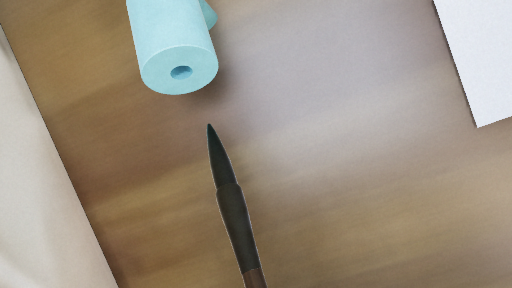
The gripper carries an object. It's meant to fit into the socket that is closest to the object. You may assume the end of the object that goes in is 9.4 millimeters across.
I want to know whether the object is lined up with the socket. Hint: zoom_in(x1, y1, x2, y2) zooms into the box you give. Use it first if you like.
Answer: zoom_in(100, 50, 280, 230)
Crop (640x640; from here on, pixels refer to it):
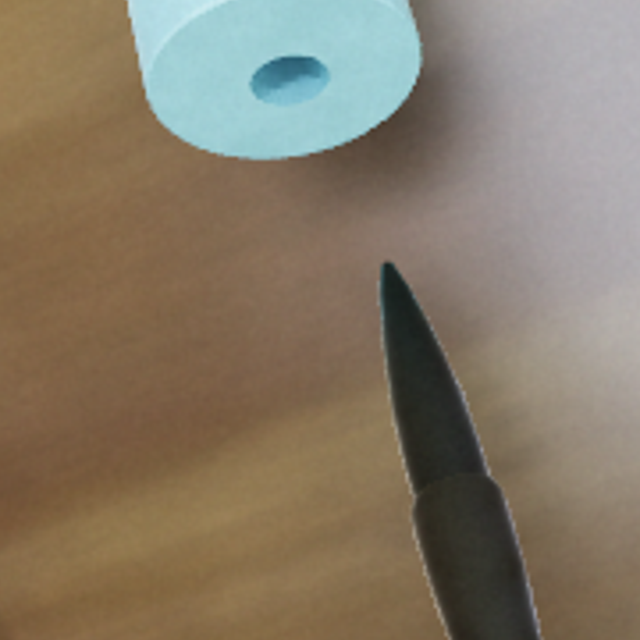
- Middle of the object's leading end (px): [386, 263]
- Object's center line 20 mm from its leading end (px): [419, 376]
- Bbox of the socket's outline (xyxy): [249, 55, 329, 105]
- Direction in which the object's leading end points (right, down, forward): [-0.31, -0.78, 0.54]
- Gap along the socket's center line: 20.8 mm
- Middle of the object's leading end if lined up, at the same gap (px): [325, 214]
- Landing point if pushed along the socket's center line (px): [352, 141]
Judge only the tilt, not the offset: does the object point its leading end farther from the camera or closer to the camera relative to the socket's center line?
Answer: Farther
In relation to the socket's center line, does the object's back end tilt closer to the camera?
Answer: Yes
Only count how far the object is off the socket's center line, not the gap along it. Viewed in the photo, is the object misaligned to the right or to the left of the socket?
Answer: Right
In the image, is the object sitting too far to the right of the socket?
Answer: Yes
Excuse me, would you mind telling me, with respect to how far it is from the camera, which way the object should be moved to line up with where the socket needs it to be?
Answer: Nearer the camera
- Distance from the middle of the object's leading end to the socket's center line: 18.3 mm
